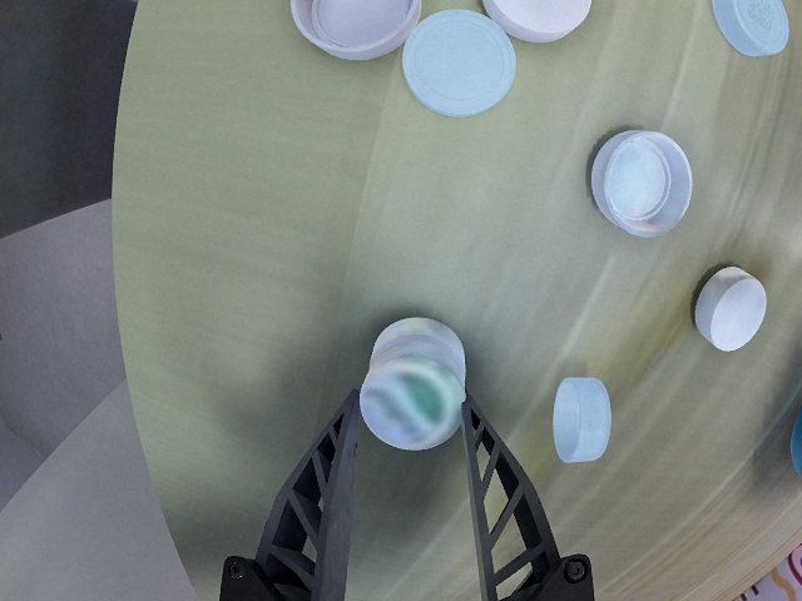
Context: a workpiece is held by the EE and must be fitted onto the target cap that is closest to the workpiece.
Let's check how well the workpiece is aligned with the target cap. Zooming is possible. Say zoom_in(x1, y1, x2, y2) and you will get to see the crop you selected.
zoom_in(340, 270, 530, 460)
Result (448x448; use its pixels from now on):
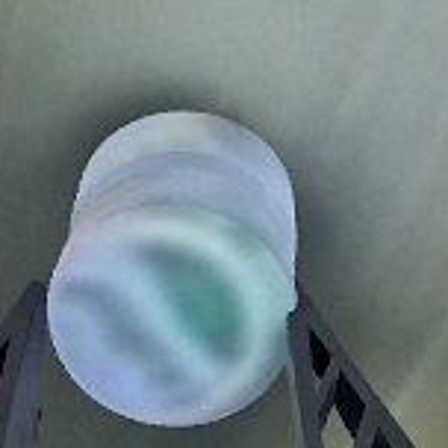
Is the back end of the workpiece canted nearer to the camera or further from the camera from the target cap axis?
nearer
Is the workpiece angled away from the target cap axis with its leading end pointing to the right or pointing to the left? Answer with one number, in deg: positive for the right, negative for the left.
+2
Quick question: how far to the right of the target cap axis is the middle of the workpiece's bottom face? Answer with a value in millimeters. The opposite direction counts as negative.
-0.1
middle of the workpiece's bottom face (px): (178, 276)
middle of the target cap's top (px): (181, 252)
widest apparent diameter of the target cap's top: 225 px
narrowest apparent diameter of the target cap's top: 186 px
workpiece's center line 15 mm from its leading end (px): (170, 324)
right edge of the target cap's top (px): (295, 262)
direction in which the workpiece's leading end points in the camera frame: [0.10, -0.20, 0.97]
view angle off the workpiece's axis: 24°
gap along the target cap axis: 6.5 mm
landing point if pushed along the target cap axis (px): (181, 250)
